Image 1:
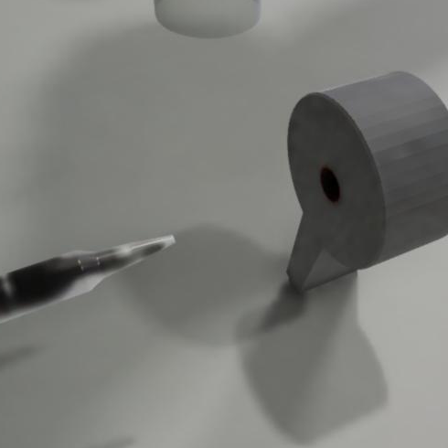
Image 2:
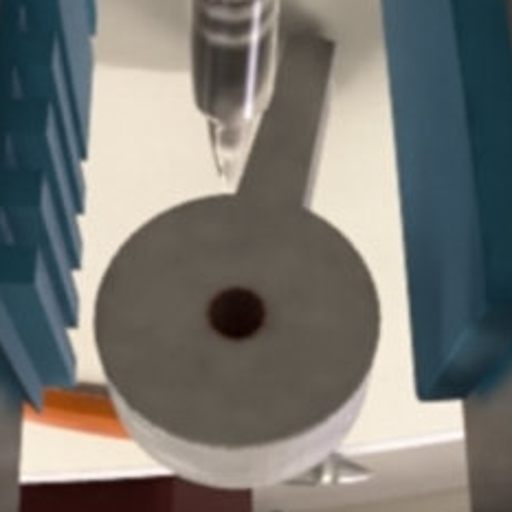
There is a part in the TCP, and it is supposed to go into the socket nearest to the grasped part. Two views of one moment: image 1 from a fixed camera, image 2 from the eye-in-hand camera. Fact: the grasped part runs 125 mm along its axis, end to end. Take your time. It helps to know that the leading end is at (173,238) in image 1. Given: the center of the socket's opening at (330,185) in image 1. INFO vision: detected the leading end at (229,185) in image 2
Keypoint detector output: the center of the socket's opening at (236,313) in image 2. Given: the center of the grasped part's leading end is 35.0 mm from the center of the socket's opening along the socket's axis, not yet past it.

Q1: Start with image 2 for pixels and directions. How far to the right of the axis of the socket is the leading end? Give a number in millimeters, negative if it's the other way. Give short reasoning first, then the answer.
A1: Leading end at (229,185), socket at (236,313)
Gap along the axis ≈ 35.0 mm
Pushed straight in, it lands at (234,314)
Its miss has a component of 2.9 px to the left
Scale that way ≈ 7.57 px/mm
Offset = 2.9 / 7.57 = 0.4 mm
Final answer: -0.4

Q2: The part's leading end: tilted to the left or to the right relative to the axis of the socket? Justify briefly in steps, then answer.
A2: Leading end at (229,185)
20 mm back along its center line: (231,73)
If it were straight, that would be at (225,81)
The difference has a component of 6.6 px to the right
At about 10.59 px/mm, that's 6.6 / 10.59 = 0.6 mm
Its tail end leans asin(0.6 / 20) = 2° that way, so its leading end points to the left
Final answer: left

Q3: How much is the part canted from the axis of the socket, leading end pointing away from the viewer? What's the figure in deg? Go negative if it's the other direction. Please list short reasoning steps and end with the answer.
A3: If it were straight, the part would be seen about 30° from end-on
It's seen about 32° from end-on
Its tail end leans 32 - 30 = 2° away from the viewer, so its leading end points toward the viewer
Final answer: -2

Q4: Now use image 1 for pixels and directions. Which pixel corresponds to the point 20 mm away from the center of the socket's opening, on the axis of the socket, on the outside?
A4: (244,213)

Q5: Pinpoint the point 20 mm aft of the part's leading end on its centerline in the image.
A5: (67,275)

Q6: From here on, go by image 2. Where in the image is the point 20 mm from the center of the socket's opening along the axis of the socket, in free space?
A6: (234,247)

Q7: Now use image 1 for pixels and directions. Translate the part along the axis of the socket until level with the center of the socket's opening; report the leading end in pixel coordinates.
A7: (331,185)

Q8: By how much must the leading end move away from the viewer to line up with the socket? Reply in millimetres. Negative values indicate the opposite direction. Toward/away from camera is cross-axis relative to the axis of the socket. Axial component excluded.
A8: 0.3

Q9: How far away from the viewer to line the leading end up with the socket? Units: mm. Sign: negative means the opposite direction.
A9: 0.3
